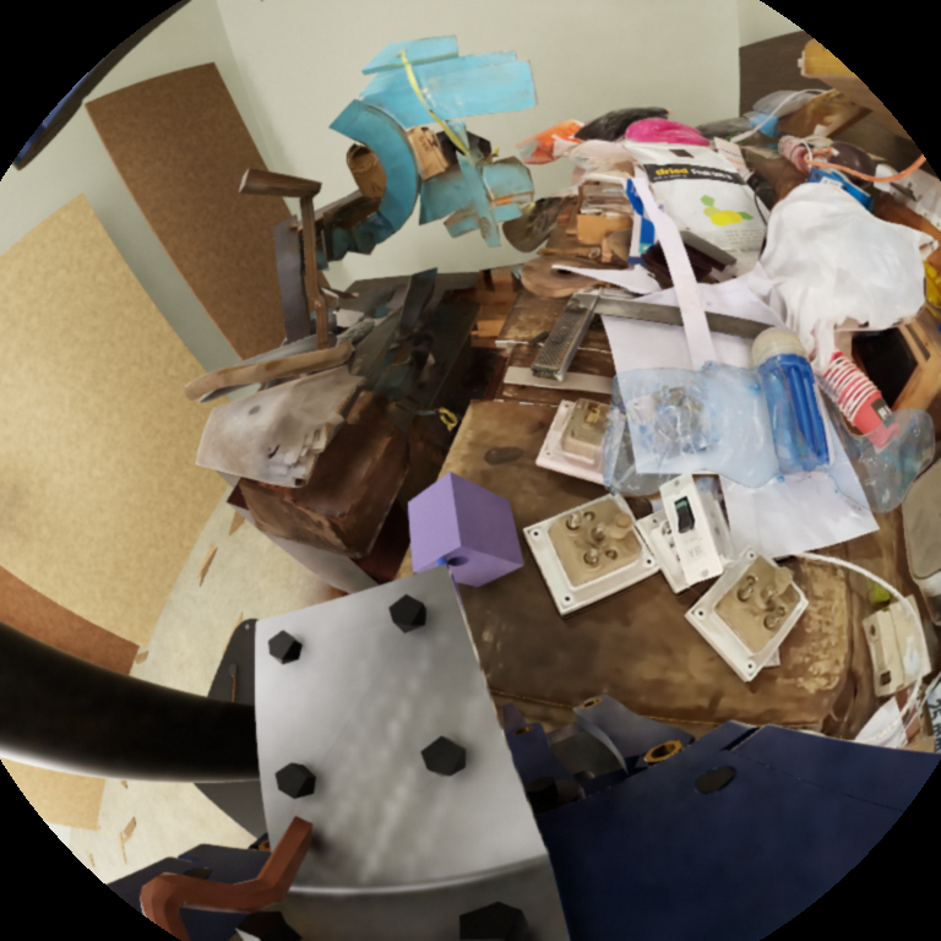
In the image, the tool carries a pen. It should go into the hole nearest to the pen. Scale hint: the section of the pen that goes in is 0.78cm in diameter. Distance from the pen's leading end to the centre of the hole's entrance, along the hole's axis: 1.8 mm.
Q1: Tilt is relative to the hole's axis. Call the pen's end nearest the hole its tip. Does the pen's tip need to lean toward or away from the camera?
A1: It needs to lean toward the camera.
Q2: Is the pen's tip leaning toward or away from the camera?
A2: It's leaning away from the camera.
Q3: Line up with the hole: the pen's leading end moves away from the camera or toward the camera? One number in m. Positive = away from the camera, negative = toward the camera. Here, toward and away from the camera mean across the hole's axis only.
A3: +0.0090
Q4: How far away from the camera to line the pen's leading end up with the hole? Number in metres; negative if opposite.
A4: +0.0090
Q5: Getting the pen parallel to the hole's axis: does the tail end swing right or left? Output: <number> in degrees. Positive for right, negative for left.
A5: -7
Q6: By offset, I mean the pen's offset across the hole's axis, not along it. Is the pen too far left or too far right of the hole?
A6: left
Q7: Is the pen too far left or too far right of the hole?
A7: left
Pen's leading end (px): x=441, y=559
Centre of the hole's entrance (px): x=458, y=561
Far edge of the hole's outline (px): x=458, y=565
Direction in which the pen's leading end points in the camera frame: [-0.27, -0.62, 0.74]
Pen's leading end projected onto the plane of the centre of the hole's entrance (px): x=440, y=556
